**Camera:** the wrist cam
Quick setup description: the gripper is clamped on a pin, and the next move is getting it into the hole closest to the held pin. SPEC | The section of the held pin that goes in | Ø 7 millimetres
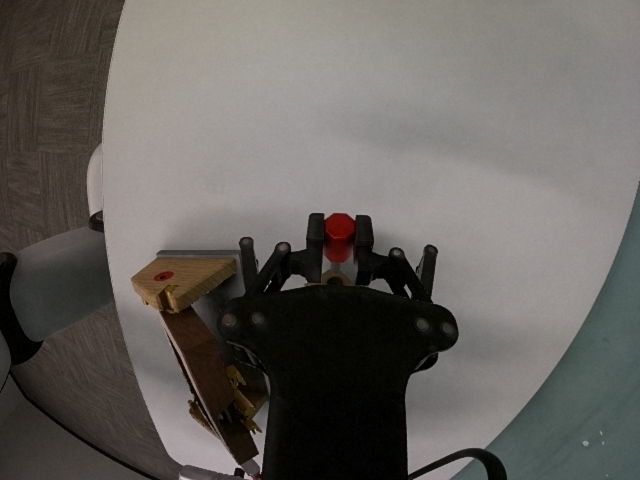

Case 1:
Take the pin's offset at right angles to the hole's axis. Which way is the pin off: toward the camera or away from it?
Toward the camera, 4.9 mm.
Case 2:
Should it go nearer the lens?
No
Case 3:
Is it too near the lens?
Yes
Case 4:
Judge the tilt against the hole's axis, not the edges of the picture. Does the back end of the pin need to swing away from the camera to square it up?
Yes
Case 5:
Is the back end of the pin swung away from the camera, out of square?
No
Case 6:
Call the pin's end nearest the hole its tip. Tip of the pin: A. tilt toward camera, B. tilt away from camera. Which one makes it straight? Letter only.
A
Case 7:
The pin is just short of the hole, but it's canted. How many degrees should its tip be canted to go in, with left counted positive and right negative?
-4°
